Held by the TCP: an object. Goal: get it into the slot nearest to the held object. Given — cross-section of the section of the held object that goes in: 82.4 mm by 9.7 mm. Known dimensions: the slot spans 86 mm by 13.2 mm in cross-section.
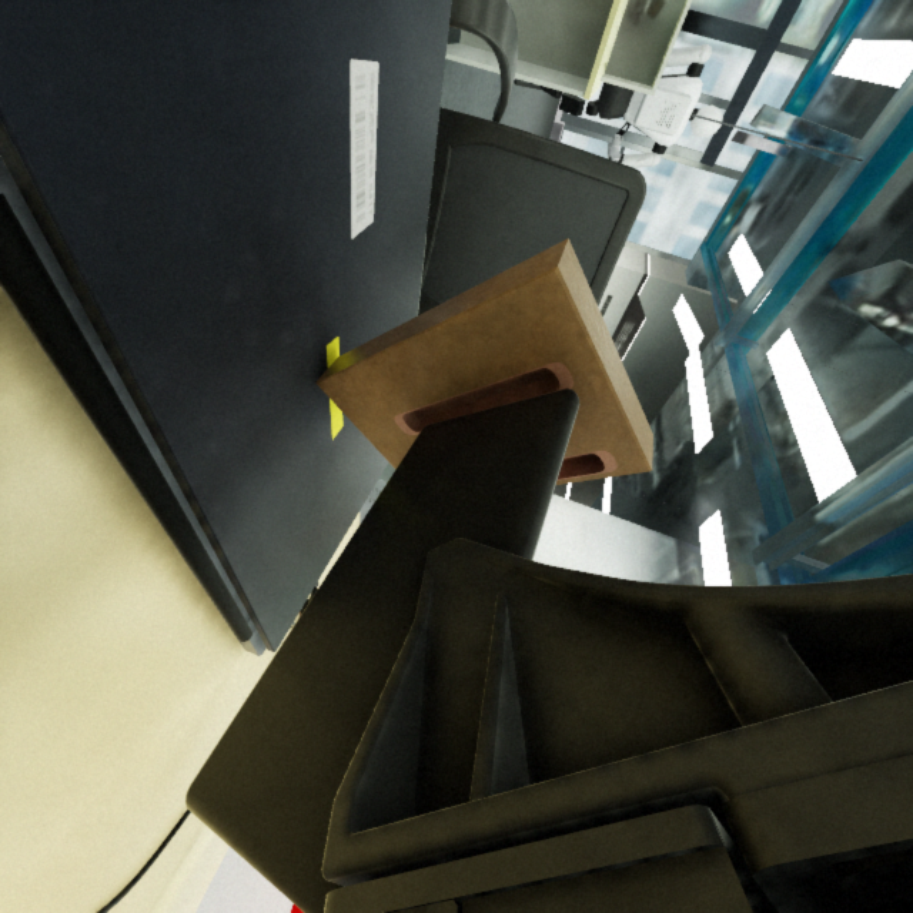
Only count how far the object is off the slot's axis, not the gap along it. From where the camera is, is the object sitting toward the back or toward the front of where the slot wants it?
front
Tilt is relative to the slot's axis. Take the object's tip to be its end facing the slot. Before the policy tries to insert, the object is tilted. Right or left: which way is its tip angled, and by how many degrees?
Right, 3.6 degrees
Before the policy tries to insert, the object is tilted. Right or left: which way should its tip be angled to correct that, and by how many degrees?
Left, 3.6 degrees
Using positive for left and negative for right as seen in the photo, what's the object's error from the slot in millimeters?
-10.9 mm
